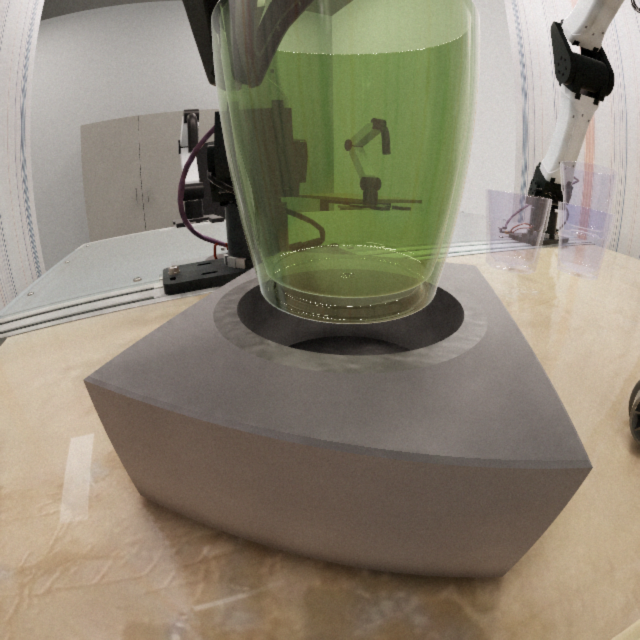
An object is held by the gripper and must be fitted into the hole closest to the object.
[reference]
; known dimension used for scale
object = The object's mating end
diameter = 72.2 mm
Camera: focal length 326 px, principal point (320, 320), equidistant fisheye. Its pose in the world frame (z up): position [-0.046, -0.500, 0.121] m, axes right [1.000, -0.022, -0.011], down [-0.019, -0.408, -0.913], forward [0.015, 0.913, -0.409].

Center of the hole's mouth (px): (351, 298)
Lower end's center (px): (347, 283)
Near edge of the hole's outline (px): (350, 355)
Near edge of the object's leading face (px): (346, 327)
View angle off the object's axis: 68°
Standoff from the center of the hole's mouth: 4 mm
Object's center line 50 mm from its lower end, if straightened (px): (348, 139)
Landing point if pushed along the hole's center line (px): (347, 293)
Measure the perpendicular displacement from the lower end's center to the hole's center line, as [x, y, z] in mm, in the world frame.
[0.6, -5.4, 0.0]
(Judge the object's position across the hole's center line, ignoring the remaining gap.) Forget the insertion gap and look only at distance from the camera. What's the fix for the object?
Move it toward the camera.
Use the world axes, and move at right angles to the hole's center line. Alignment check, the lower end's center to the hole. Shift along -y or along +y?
-y
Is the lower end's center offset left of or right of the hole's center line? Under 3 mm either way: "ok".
ok
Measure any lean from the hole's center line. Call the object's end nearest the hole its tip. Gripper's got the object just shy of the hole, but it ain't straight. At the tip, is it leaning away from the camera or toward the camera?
Away
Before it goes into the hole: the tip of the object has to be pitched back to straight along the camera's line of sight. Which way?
Toward the lens
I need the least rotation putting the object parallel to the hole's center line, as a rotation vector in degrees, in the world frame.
[-5, 0, 0]
